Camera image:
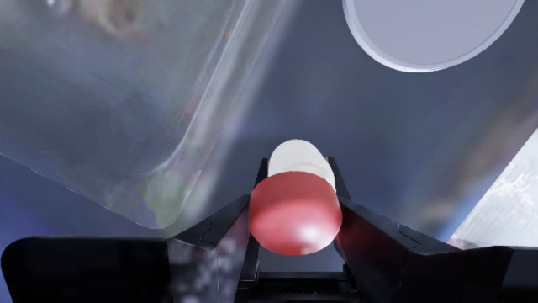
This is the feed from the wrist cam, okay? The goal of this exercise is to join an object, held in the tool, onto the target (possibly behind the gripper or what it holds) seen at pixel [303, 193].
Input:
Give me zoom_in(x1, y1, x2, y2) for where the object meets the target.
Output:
zoom_in(220, 120, 370, 270)
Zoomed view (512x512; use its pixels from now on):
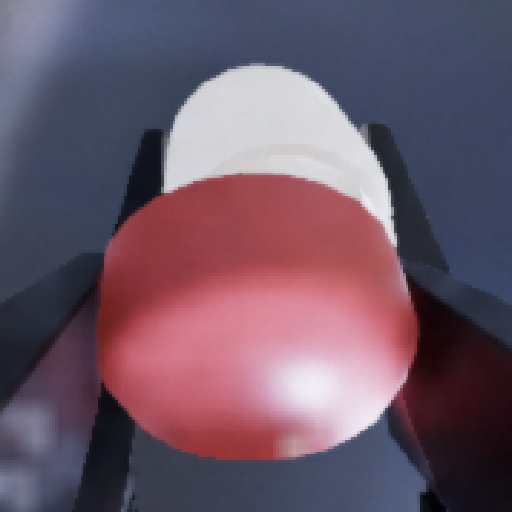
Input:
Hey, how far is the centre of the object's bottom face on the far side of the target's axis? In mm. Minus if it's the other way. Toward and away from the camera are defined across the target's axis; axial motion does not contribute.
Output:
0.0
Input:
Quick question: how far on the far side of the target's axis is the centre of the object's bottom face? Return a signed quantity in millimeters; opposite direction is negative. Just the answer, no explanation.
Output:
0.0
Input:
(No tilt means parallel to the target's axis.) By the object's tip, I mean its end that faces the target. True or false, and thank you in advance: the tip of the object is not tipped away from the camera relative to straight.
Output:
True
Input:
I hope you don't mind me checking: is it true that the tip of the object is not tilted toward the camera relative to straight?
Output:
No
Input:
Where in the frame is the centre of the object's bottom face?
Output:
[247, 283]
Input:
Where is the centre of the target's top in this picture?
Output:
[284, 249]
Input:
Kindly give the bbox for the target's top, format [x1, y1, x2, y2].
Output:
[176, 144, 394, 349]
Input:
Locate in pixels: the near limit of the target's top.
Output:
[264, 143]
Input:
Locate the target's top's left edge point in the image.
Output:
[175, 268]
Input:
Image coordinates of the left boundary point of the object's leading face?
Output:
[104, 301]
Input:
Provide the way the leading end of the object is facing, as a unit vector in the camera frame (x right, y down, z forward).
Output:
[0.01, -0.59, 0.80]
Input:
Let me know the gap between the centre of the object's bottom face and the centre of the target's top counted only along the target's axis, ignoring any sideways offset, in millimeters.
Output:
9.7 mm
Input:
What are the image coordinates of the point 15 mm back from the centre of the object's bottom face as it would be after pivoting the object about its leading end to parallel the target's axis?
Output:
[253, 334]
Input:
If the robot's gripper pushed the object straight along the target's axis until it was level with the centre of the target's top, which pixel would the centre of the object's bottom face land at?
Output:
[244, 256]
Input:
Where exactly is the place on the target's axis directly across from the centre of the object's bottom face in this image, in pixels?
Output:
[291, 275]
